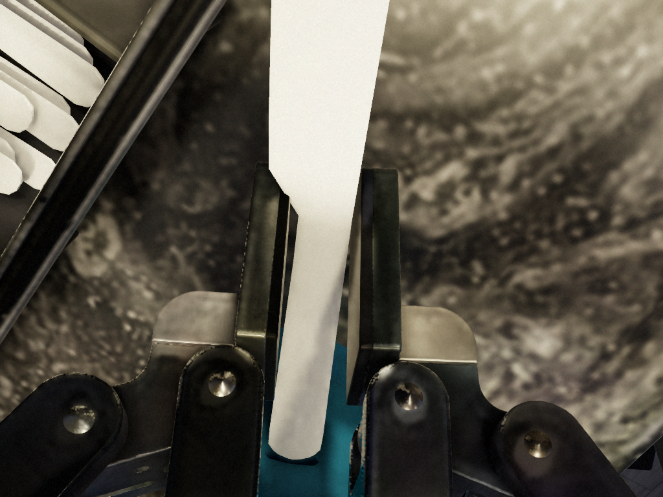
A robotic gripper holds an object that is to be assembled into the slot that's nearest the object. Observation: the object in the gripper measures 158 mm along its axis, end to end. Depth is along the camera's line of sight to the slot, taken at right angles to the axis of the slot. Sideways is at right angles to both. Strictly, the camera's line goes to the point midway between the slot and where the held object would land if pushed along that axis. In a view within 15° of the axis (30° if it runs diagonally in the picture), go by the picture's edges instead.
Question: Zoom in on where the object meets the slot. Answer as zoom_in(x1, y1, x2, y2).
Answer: zoom_in(230, 330, 370, 470)
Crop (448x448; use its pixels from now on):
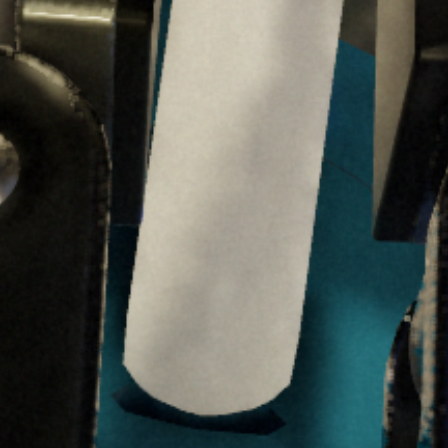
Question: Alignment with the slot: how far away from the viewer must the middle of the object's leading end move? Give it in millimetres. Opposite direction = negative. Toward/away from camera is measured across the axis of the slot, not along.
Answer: 0
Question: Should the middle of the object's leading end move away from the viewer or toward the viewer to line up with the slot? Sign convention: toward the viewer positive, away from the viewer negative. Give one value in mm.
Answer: 0
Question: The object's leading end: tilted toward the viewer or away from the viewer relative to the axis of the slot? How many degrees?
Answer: 10° toward
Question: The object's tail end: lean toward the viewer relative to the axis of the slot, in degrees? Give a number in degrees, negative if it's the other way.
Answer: -10
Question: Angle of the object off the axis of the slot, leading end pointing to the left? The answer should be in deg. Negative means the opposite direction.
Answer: -12
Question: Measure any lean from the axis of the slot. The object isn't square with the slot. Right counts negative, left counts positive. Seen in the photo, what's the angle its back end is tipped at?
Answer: 12°
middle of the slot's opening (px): [198, 412]
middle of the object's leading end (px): [204, 406]
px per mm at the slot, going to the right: 13.1
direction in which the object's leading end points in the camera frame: [-0.08, 0.72, 0.69]
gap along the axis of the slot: 1 mm
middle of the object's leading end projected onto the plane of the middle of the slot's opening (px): [201, 410]
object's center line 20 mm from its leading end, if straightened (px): [248, 328]
